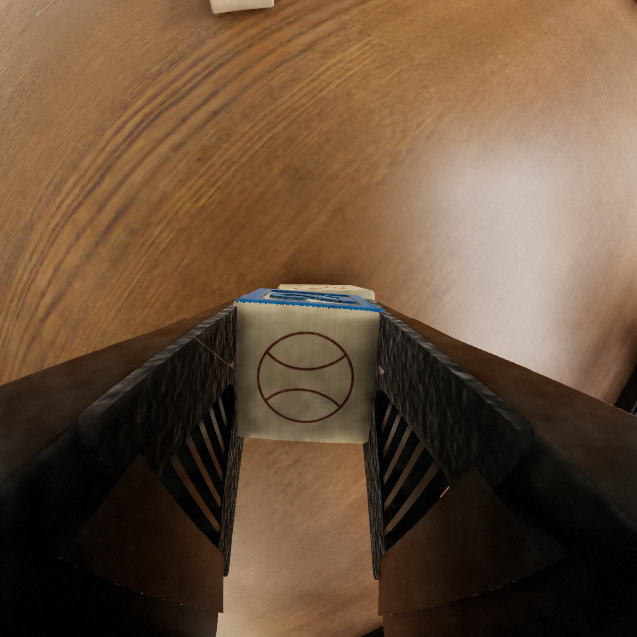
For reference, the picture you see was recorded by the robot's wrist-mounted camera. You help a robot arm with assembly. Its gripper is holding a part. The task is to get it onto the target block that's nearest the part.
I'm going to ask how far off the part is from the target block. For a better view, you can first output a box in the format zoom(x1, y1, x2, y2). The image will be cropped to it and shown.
zoom(190, 270, 420, 500)
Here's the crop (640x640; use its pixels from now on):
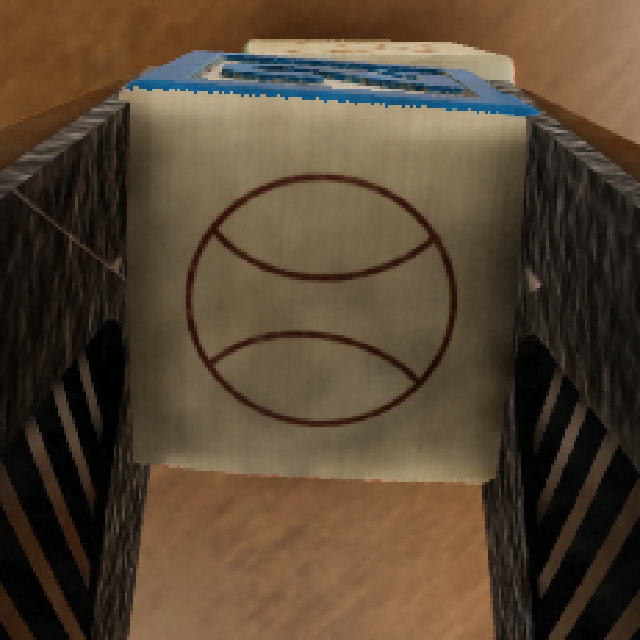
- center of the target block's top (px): [380, 194]
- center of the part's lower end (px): [321, 202]
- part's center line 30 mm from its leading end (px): [320, 306]
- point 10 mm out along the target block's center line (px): [396, 217]
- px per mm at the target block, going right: 9.1
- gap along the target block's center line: 2.8 mm
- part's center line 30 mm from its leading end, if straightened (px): [356, 301]
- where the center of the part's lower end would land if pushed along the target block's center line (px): [319, 196]
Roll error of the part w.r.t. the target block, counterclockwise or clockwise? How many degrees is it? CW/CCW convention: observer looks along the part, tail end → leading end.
clockwise, 3°
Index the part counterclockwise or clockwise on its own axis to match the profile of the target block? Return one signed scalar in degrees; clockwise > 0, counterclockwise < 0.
-3
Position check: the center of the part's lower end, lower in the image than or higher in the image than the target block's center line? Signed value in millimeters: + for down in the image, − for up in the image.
+0.1
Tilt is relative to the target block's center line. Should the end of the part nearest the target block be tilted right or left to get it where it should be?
left
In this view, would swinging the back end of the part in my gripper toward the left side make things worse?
Yes
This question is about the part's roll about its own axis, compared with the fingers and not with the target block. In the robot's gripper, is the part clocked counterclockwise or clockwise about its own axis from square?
clockwise
